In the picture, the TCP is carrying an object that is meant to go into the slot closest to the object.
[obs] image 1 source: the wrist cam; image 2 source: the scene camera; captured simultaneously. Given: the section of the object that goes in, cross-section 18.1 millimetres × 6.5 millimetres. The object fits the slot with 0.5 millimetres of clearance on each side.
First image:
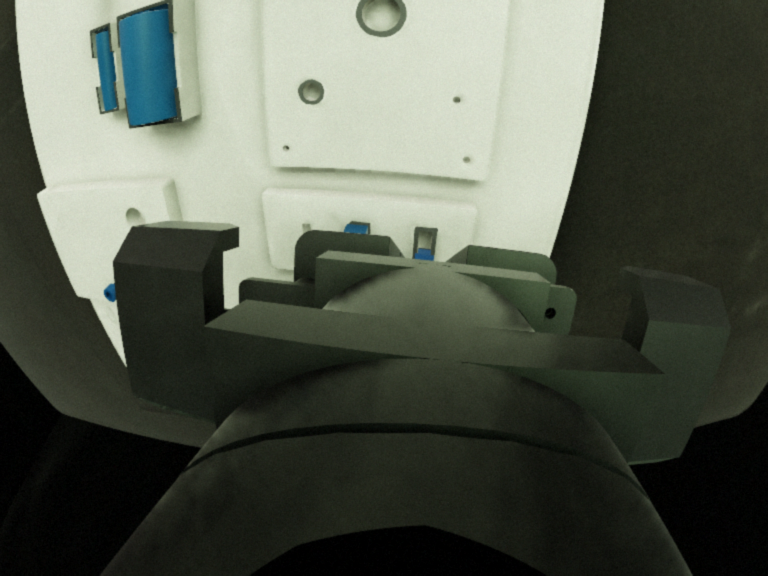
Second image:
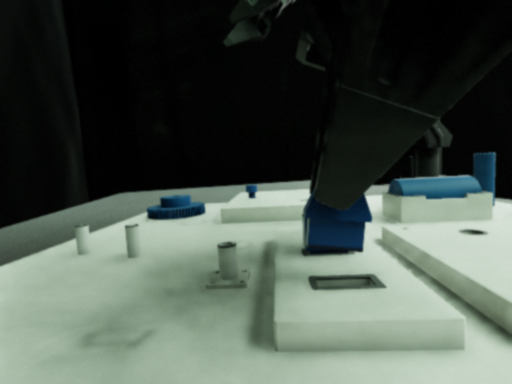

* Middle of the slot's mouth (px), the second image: (344, 281)
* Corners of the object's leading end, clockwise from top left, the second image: (305, 243), (357, 247), (362, 252), (307, 248)
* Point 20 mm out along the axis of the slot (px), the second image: (342, 224)
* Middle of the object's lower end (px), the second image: (333, 247)
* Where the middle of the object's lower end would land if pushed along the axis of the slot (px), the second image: (334, 281)
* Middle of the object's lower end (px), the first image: (422, 264)
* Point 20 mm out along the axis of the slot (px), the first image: (423, 267)

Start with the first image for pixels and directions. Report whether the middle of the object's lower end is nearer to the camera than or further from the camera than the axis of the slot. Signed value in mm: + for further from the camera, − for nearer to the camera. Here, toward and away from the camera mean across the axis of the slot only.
3.4

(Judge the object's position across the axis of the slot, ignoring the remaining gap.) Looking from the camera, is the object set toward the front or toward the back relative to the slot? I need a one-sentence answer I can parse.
It is set toward the back.
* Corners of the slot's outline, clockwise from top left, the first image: (419, 230), (433, 232), (429, 262), (415, 261)

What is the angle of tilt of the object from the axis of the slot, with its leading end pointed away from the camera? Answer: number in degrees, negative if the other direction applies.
6

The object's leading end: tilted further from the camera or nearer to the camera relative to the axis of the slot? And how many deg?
Further, 6°
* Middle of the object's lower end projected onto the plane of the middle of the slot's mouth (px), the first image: (423, 252)
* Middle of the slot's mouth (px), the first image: (424, 246)

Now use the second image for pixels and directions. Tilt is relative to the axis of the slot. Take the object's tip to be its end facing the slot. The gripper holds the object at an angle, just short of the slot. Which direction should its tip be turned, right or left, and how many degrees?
Right, 6 degrees

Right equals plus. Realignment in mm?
3.4 mm
